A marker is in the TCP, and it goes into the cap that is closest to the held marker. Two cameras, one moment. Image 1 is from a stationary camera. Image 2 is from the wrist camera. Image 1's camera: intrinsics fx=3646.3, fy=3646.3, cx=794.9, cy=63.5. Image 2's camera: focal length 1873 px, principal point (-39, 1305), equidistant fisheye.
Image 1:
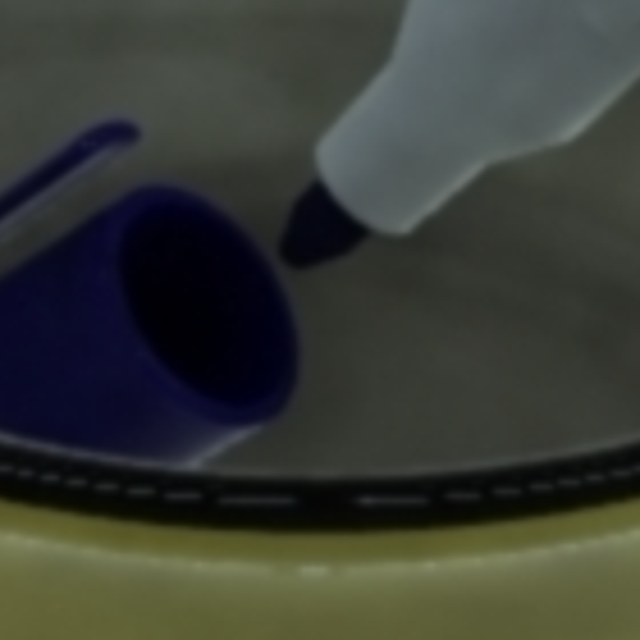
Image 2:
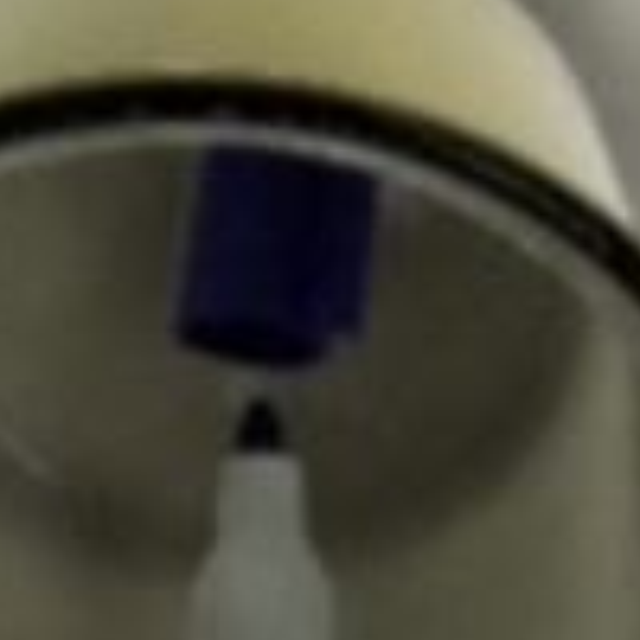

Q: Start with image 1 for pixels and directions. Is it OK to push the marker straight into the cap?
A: Not yet. Tilt the marker's tail end 10.4° toward the bottom of the picture, pivoting on its leading end. Shift the marker 2.6 mm to the near side. Then slide it straight in.

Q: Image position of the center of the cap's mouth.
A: (205, 303)

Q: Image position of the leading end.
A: (286, 261)

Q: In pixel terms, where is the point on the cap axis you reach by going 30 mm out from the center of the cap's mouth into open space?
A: (585, 66)

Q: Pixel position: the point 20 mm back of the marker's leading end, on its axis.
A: (504, 49)

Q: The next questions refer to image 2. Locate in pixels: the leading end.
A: (259, 396)

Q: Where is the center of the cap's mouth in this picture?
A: (248, 343)

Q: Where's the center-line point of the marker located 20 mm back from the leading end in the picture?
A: (262, 590)

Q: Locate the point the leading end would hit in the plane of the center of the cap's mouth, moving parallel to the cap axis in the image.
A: (265, 352)

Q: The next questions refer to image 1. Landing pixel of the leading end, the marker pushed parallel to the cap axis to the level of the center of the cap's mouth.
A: (231, 295)
